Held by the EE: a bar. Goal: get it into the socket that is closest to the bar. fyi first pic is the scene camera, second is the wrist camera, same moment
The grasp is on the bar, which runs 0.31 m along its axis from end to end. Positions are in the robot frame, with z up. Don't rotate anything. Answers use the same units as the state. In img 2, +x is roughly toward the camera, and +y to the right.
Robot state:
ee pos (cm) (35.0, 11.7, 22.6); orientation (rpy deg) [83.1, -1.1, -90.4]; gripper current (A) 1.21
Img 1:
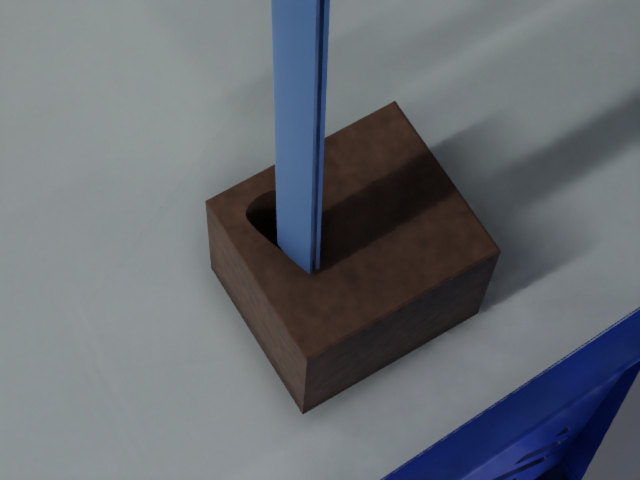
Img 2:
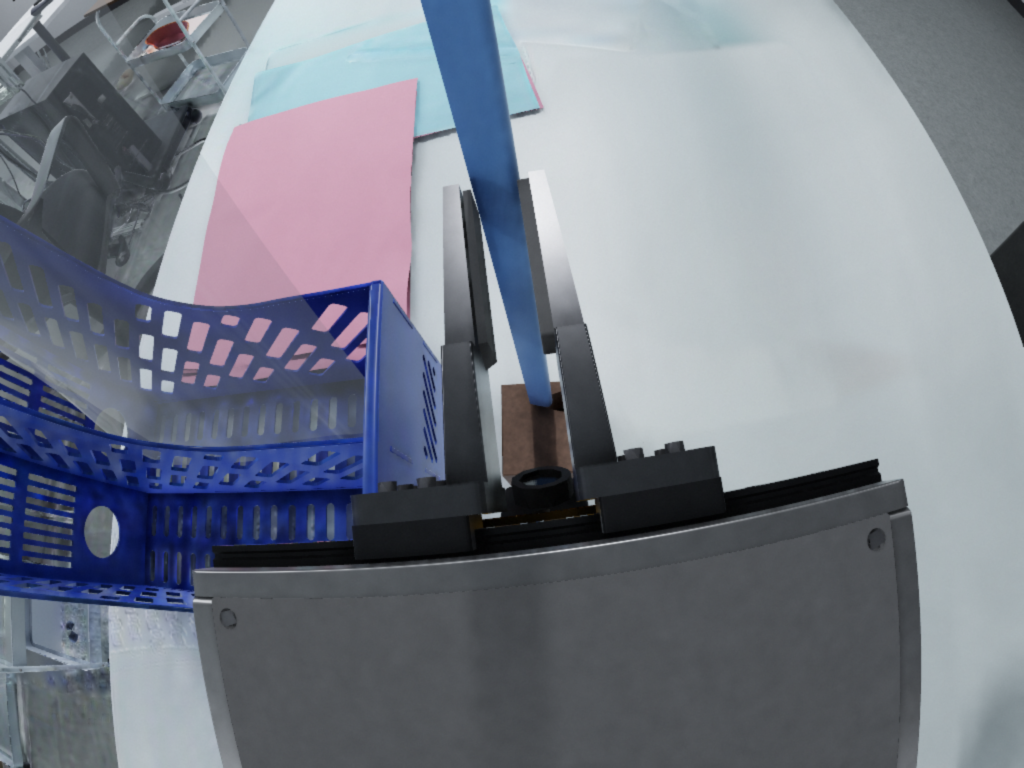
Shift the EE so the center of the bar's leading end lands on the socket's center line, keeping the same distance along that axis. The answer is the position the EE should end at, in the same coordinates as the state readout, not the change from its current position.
(35.1, 12.6, 22.6)
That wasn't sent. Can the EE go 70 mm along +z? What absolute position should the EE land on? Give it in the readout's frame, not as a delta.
(35.0, 11.7, 29.6)
